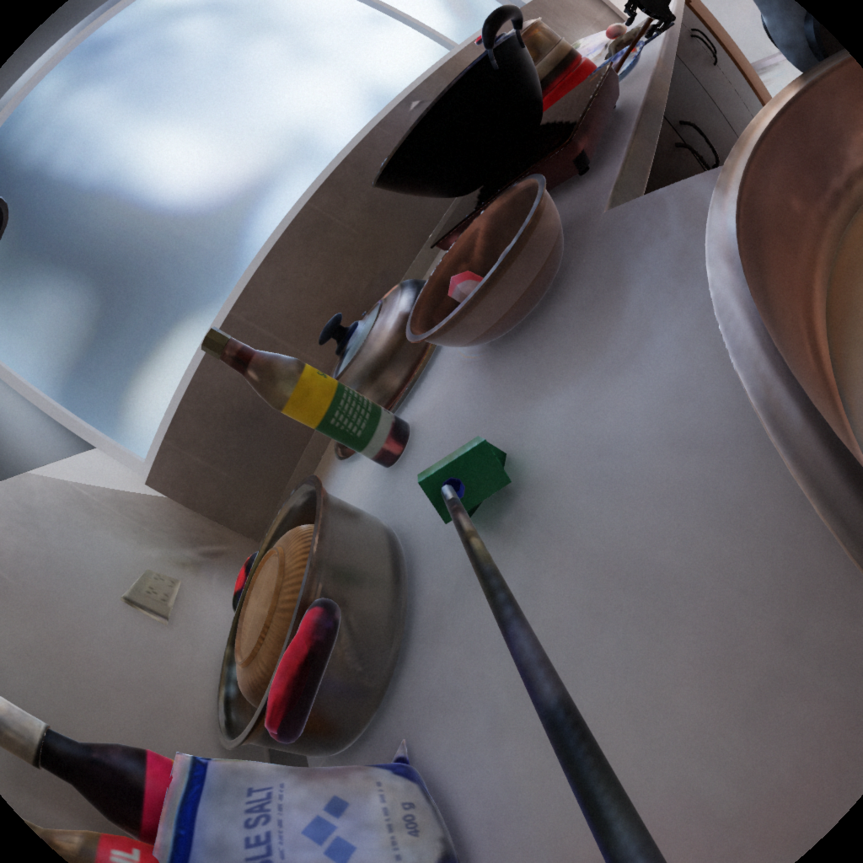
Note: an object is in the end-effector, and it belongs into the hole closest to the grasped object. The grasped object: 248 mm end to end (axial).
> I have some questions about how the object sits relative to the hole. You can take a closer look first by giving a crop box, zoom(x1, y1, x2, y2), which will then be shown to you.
zoom(400, 430, 500, 530)
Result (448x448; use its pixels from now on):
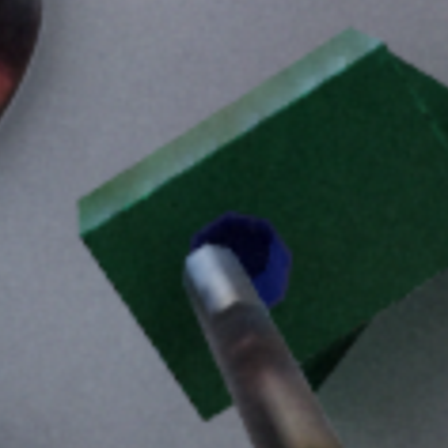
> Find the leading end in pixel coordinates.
[212, 275]
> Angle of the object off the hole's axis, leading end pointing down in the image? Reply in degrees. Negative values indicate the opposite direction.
-1.1
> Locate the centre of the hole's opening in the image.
[238, 267]
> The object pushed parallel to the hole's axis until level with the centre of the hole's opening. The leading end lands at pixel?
[208, 264]
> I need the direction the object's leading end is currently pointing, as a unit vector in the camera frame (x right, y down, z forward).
[-0.07, -0.08, 0.99]
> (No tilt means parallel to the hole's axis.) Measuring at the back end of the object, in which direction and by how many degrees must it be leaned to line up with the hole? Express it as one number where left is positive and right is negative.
+1.8°
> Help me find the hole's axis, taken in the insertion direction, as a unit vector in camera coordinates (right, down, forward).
[-0.04, -0.06, 1.00]
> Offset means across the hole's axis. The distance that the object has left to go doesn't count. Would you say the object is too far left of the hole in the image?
Yes
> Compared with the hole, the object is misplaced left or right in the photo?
Left
